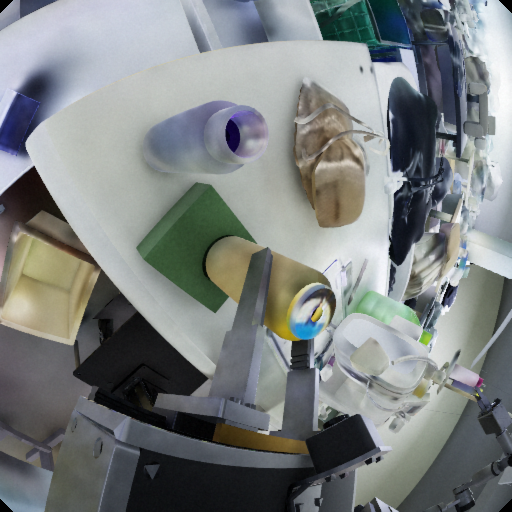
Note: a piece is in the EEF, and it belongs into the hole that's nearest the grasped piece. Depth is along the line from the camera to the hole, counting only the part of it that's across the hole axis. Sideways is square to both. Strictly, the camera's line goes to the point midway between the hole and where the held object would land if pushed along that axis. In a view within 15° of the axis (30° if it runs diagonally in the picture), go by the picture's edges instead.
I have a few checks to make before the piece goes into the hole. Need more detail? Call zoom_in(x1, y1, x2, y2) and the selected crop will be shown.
zoom_in(140, 180, 380, 420)
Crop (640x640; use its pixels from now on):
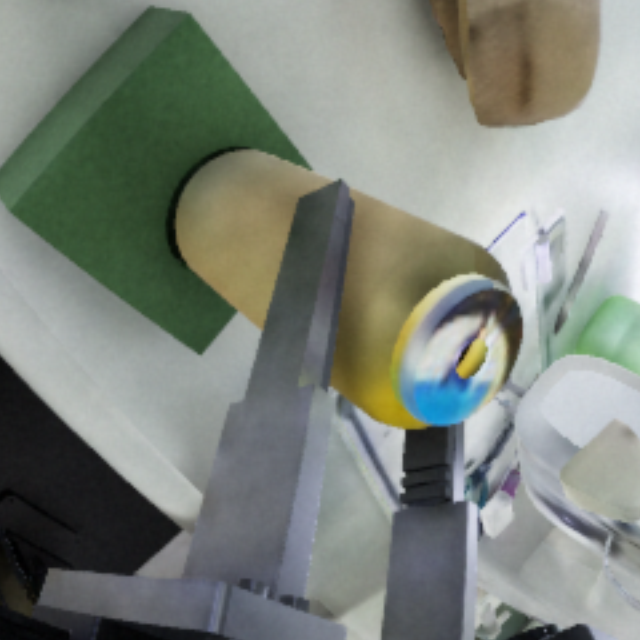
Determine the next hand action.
Tilt the piece's tail end 10° away from the camera, pivoting on its leading end. Shift the piece 1 mm down in the image. Then guide it straight in.
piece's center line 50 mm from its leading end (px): (311, 261)
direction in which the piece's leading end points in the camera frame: [-0.51, -0.24, 0.83]
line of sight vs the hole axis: 38°
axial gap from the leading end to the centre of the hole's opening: 5 mm
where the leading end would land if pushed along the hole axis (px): (230, 212)
